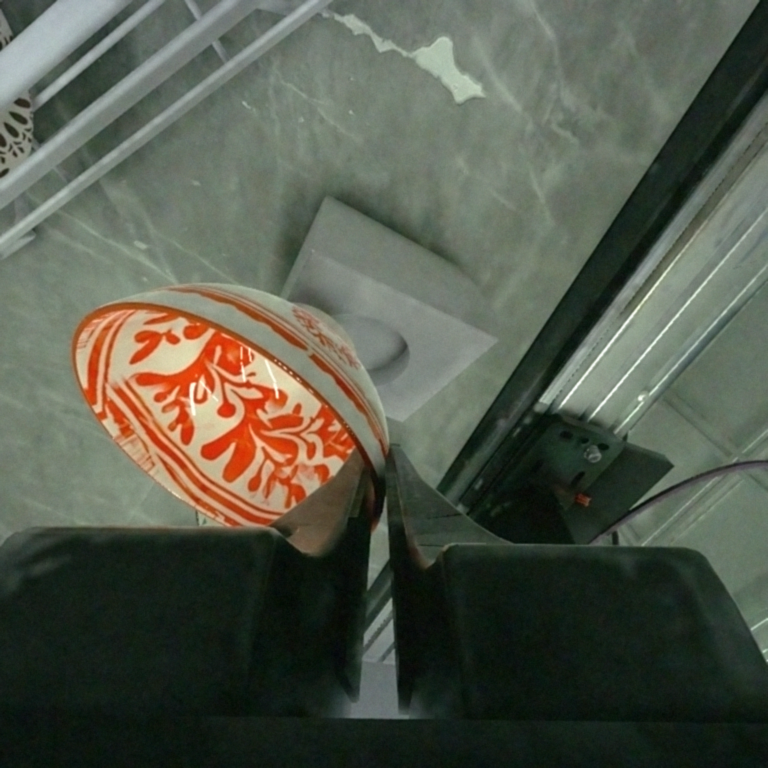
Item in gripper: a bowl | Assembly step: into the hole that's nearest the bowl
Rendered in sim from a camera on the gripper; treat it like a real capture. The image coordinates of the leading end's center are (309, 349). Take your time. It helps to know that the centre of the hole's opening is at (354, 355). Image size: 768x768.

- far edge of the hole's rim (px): (346, 387)
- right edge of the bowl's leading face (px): (357, 369)
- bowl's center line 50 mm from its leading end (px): (245, 426)
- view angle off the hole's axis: 49.4°
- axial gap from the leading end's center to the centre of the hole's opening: 8.5 mm
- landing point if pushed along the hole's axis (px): (312, 335)
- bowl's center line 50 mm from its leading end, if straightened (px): (288, 448)

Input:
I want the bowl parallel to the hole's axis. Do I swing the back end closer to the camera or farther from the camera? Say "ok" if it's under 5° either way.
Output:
farther

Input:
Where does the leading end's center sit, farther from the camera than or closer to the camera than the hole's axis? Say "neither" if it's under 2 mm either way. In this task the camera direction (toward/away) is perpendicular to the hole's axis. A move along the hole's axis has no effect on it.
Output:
closer

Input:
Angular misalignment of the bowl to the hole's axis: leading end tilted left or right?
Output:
right
